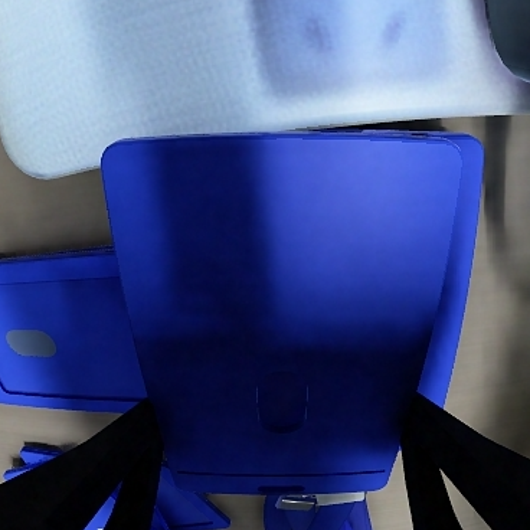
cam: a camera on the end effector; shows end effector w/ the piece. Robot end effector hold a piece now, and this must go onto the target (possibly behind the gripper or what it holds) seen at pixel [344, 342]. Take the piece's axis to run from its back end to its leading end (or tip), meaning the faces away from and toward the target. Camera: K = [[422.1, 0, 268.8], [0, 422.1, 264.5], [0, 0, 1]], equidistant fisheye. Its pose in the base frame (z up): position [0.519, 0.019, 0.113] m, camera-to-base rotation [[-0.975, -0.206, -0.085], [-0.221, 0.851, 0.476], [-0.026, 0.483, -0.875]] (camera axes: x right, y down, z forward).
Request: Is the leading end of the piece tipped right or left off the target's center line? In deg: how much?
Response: left, 1°
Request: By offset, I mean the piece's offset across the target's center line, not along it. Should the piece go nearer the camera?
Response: No
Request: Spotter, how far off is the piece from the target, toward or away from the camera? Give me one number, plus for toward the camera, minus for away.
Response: +5.9 mm
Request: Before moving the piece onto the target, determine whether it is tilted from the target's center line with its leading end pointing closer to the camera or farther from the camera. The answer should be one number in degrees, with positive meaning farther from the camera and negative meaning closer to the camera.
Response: +1
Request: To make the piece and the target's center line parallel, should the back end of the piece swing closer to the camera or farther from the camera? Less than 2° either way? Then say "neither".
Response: neither
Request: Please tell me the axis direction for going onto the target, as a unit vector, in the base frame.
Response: [0.00, 0.00, -1.00]
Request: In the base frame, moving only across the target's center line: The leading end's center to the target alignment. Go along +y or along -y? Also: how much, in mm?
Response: -y, 0.2 mm
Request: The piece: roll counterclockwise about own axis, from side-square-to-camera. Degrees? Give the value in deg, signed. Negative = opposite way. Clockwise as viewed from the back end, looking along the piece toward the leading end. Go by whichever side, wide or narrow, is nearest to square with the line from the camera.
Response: -1
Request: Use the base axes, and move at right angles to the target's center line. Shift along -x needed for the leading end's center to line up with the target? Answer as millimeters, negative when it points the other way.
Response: +17.4
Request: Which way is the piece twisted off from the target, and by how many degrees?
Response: Clockwise, 5°
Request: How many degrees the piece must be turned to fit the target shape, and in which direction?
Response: 5° counterclockwise
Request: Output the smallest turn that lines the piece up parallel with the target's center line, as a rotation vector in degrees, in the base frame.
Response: [-1, 1, 0]
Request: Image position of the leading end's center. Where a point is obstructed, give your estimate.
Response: [282, 363]
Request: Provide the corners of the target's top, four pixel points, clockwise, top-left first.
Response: [179, 153], [487, 134], [434, 447], [245, 463]
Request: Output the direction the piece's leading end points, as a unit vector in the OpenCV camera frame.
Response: [0.01, -0.47, 0.88]
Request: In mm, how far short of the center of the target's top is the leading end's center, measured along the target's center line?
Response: 12.7 mm
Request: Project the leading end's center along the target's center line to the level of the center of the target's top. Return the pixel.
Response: [282, 331]
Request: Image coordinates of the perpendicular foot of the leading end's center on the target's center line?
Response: [349, 374]
